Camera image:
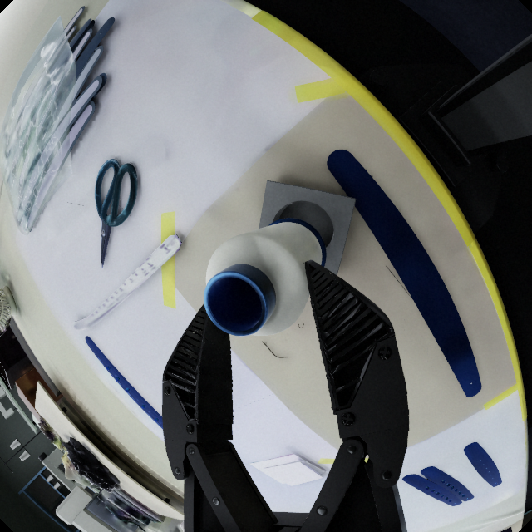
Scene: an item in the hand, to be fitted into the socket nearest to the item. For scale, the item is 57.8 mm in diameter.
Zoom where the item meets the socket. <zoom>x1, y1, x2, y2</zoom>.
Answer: <zoom>150, 160, 360, 370</zoom>
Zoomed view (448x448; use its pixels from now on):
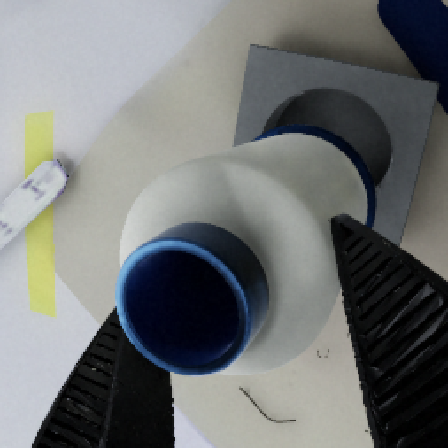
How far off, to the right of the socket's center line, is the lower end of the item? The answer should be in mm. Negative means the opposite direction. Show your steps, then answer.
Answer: Leading end at (300, 200), socket at (324, 155)
Gap along the axis ≈ 34.7 mm
Pushed straight in, it lands at (313, 182)
Its miss has a component of 10.5 px to the left
Scale that way ≈ 2.27 px/mm
Offset = 10.5 / 2.27 = 4.6 mm
Answer: -4.6
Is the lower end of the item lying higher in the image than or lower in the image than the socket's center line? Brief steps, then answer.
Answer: Leading end at (300, 200), socket at (324, 155)
Gap along the axis ≈ 34.7 mm
Pushed straight in, it lands at (313, 182)
Its miss has a component of 27.1 px toward the bottom of the picture
Scale that way ≈ 2.25 px/mm
Offset = 27.1 / 2.25 = 12.0 mm
Answer: lower
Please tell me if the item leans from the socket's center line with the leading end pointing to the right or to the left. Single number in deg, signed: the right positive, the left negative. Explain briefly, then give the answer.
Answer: Leading end at (300, 200)
50 mm back along its center line: (265, 233)
If it were straight, that would be at (271, 241)
The difference has a component of 6.7 px to the left
At about 3.36 px/mm, that's 6.7 / 3.36 = 2.0 mm
Its tail end leans asin(2.0 / 50) = 2° that way, so its leading end points to the right
Answer: 2
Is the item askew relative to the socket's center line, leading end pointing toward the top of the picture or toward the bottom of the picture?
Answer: down
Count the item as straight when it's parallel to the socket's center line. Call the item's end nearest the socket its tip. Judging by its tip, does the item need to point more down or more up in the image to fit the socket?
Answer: up
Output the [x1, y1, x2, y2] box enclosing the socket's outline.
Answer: [259, 88, 392, 220]
